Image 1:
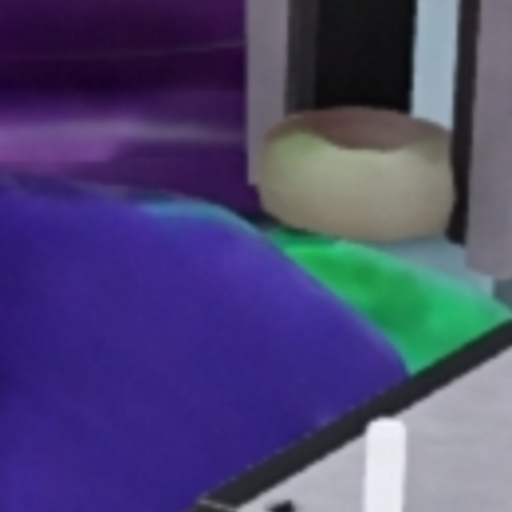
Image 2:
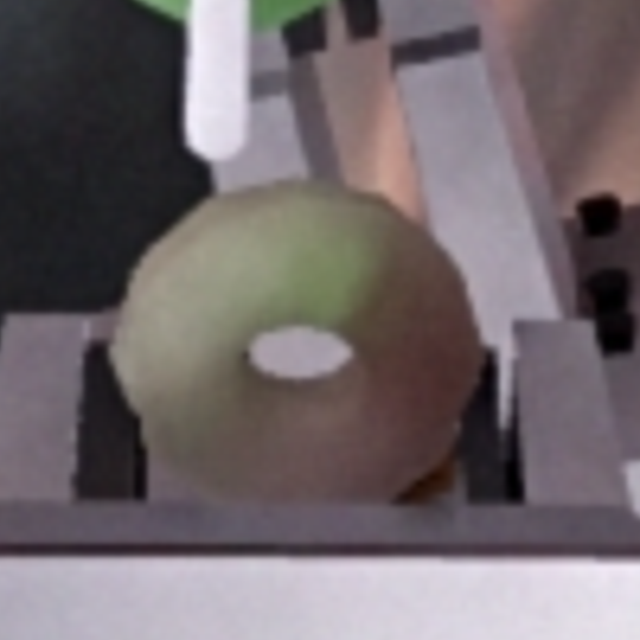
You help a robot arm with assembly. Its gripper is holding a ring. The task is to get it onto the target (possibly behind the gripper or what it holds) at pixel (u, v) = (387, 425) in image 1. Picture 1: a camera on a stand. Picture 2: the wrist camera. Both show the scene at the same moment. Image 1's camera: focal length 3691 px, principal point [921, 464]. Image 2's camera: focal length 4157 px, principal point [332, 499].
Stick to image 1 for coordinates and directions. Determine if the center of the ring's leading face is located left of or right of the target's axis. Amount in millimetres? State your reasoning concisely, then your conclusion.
Leading end at [362, 217], target at [387, 425]
Gap along the axis ≈ 17.3 mm
Pushed straight on, it lands at [352, 408]
Its miss has a component of 36.6 px left
Scale that way ≈ 11.87 px/mm
Offset = 36.6 / 11.87 = 3.1 mm
So: left, 3.1 mm
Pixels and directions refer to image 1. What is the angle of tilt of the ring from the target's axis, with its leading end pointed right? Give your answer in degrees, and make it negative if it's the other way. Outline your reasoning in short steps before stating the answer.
Leading end at [362, 217]
10 mm back along its center line: [368, 103]
If it were straight, that would be at [368, 103]
The difference has a component of 0.4 px right
At about 12.24 px/mm, that's 0.4 / 12.24 = 0.0 mm
Its back end leans asin(0.0 / 10) = 0° that way
So: 0
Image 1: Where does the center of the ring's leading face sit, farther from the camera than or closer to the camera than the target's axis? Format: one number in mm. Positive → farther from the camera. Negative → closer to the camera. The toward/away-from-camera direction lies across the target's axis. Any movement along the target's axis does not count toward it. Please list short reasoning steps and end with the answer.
Image 1: leading end at [362, 217], target at [387, 425]
Image 2: leading end at [298, 312], target at [215, 136]
Let g be the gap along the axis, d the offset away from image 1's camera, and s the offset to the right in image 1
s ≈ -3.1 mm
In image 1 it looks 17.3 mm out along the axis: 0.92 g + 0.39 d = 17.3
In image 2 it looks 4.6 mm across the axis (right is positive): 0.73 d - 0.69 s = 4.6
Solving: g = 17.4 mm, d = 3.4 mm
So: 3.4
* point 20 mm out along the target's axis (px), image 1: [400, 203]
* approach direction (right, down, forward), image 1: [-0.11, 0.92, 0.39]
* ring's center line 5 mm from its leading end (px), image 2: [298, 365]
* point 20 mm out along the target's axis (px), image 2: [205, 332]
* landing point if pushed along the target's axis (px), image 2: [301, 143]
